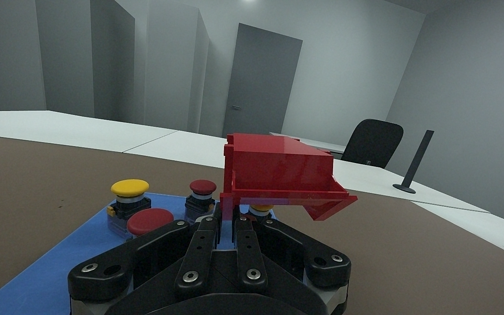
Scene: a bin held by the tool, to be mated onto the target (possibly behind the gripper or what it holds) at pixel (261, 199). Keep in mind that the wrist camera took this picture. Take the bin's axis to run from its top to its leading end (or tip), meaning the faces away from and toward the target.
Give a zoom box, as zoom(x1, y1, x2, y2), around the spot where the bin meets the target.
zoom(160, 100, 330, 270)
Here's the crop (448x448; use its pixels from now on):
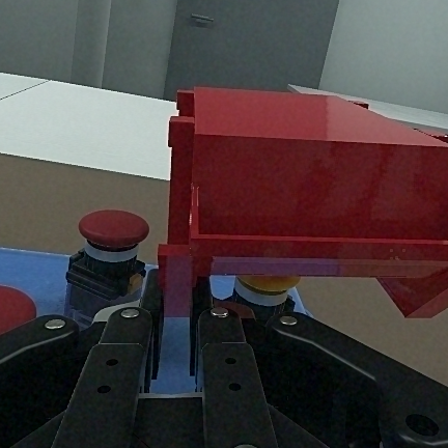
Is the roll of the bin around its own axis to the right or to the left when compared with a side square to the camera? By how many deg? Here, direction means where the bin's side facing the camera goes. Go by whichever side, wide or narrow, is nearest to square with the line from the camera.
Right, 12.1°
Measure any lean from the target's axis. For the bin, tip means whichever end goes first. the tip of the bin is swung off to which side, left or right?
right
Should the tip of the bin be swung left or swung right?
It should be swung left.
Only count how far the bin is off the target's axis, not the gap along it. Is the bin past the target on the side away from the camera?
Yes
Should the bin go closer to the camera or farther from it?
Closer
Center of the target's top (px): (267, 261)
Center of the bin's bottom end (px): (272, 241)
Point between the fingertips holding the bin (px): (177, 294)
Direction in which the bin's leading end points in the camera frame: [-0.08, 0.97, 0.24]
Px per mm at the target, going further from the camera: 0.8
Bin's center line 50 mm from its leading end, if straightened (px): (292, 155)
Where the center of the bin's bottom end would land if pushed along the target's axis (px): (267, 259)
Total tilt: 6.8°
